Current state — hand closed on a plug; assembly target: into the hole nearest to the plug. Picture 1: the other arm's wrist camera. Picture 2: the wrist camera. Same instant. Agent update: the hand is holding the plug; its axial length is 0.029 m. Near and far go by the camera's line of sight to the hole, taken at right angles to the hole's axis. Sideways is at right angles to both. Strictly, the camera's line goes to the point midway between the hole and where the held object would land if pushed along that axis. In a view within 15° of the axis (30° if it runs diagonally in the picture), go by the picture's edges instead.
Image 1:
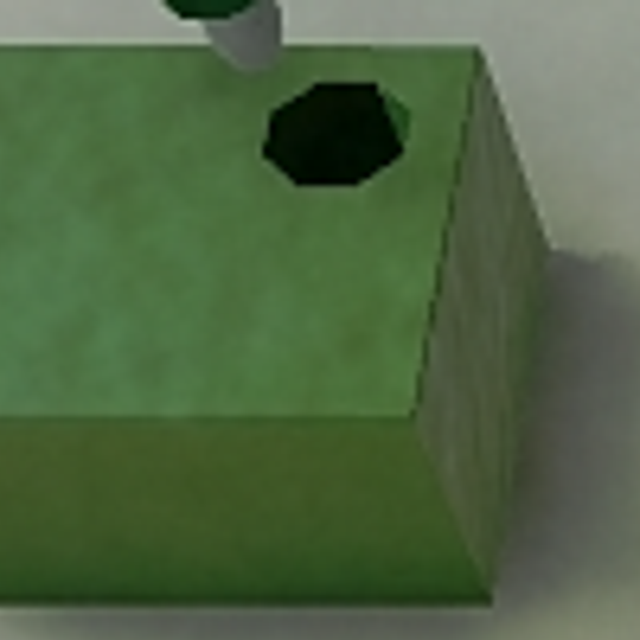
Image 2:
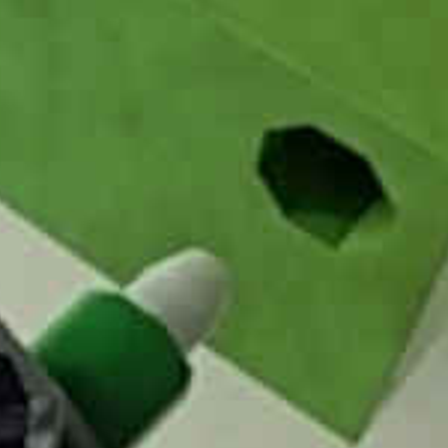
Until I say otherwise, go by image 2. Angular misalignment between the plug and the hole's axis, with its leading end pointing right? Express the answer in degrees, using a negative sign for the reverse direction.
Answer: 2
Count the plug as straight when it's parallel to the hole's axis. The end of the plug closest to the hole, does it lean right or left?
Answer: It leans right.
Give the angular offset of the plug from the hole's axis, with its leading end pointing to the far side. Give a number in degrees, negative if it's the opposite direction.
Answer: -2
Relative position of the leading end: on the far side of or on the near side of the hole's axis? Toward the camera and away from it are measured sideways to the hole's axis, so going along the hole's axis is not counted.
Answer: Far side
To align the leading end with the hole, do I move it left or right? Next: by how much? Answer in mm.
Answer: Right, 2.5 mm
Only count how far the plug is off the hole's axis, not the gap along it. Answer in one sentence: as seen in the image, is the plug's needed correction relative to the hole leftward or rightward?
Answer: Its needed correction is rightward.
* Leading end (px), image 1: (258, 54)
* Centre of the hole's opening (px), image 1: (337, 133)
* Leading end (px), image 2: (210, 270)
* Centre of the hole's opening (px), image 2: (324, 189)
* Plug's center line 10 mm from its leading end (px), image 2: (130, 350)
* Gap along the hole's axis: 11.3 mm
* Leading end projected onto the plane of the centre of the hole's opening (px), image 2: (288, 185)
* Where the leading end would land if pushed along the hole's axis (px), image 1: (299, 150)
